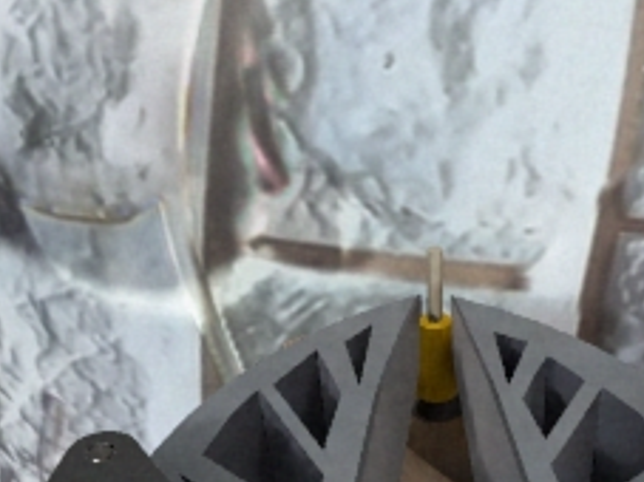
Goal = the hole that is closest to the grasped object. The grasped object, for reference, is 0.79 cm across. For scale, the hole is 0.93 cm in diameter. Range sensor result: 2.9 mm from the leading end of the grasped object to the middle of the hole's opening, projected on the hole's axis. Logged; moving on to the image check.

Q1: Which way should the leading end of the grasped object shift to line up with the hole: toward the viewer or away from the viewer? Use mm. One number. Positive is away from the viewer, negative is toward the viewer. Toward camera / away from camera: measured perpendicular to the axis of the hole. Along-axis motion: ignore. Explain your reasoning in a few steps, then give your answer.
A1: Leading end at [436, 390], hole at [442, 404]
Gap along the axis ≈ 2.9 mm
Pushed straight in, it lands at [438, 404]
Its miss has a component of 1.3 px away from the viewer
Scale that way ≈ 2.89 px/mm
Offset = 1.3 / 2.89 = 0.4 mm
Final answer: -0.4
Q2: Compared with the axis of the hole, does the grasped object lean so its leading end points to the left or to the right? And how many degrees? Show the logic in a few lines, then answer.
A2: Leading end at [436, 390]
20 mm back along its center line: [434, 290]
If it were straight, that would be at [417, 288]
The difference has a component of 16.1 px to the right
At about 6.07 px/mm, that's 16.1 / 6.07 = 2.7 mm
Its tail end leans asin(2.7 / 20) = 8° that way, so its leading end points to the left
Final answer: 8 degrees left
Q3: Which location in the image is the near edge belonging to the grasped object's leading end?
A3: [438, 403]
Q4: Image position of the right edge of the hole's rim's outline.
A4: [468, 399]
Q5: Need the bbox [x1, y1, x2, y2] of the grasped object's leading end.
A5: [413, 378, 458, 403]
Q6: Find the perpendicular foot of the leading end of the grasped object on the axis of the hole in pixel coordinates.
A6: [439, 390]
